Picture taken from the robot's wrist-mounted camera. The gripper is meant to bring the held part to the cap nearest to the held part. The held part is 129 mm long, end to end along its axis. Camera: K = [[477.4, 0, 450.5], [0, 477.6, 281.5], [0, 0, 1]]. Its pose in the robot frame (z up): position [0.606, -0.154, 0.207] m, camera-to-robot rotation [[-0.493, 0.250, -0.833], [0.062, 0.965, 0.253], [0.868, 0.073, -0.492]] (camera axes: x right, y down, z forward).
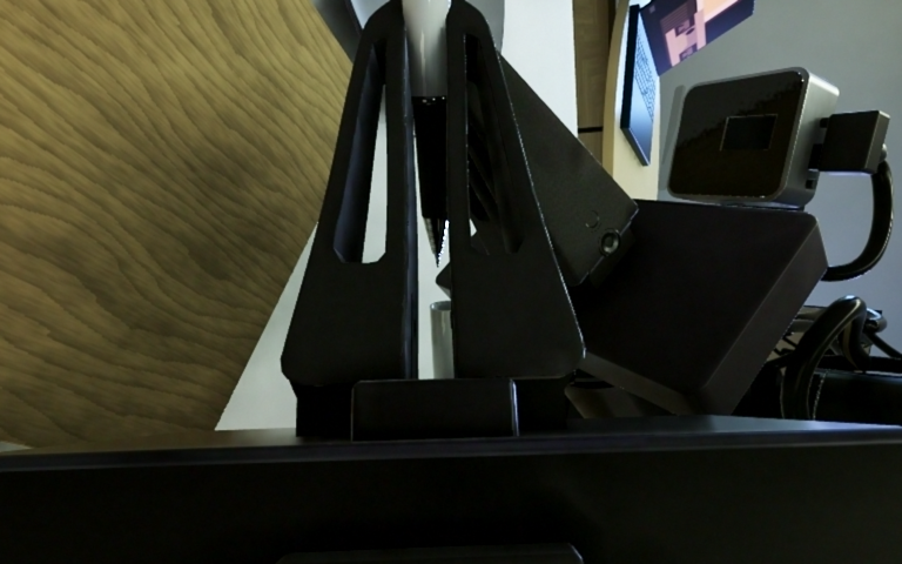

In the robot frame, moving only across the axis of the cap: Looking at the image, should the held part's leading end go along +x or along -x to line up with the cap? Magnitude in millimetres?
8 mm -x

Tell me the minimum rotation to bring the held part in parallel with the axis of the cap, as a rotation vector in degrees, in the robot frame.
[5, 0, -8]

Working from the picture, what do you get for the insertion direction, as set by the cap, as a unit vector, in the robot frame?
[0.00, 1.00, -0.03]

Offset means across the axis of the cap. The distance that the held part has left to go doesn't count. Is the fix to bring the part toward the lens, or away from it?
Away from the lens, 8 mm.

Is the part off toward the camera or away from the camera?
toward the camera

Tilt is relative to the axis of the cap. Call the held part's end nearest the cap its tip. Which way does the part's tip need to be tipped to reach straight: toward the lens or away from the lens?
Toward the lens, by 9°.

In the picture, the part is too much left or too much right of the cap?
Too much left

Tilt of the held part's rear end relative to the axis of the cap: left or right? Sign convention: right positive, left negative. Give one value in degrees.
0

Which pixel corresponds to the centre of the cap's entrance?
[447, 305]

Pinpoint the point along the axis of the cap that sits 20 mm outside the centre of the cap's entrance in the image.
[443, 228]

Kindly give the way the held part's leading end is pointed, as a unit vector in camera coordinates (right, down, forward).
[0.03, 0.91, 0.42]

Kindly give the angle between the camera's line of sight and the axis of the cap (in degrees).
72

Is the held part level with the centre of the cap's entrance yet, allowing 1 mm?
no

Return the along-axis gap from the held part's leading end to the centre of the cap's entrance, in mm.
12

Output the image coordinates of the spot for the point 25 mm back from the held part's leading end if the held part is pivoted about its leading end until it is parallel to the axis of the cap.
[432, 156]
